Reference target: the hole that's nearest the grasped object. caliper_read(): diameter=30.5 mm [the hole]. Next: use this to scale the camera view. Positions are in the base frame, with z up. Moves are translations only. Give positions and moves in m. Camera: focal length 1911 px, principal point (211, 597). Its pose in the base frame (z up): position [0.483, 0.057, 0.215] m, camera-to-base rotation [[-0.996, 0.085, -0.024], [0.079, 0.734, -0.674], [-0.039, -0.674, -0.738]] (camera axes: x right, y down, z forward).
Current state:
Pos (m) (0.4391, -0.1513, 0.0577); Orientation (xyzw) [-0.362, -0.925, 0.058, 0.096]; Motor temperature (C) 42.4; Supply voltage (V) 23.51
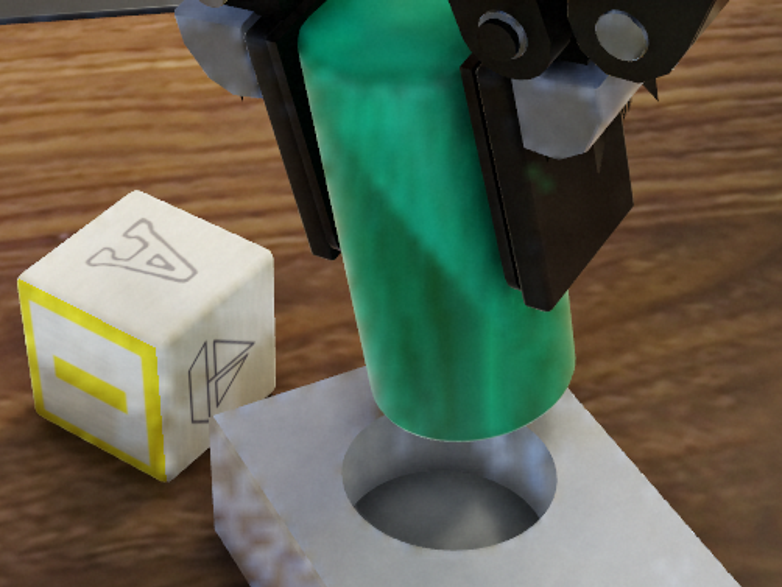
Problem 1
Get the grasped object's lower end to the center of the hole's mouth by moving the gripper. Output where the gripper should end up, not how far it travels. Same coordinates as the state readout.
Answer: (0.4441, -0.1391, 0.0501)
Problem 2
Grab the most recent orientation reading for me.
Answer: [-0.362, -0.925, 0.058, 0.096]
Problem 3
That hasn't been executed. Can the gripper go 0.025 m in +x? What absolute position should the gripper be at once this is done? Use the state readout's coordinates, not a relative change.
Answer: (0.4641, -0.1513, 0.0577)
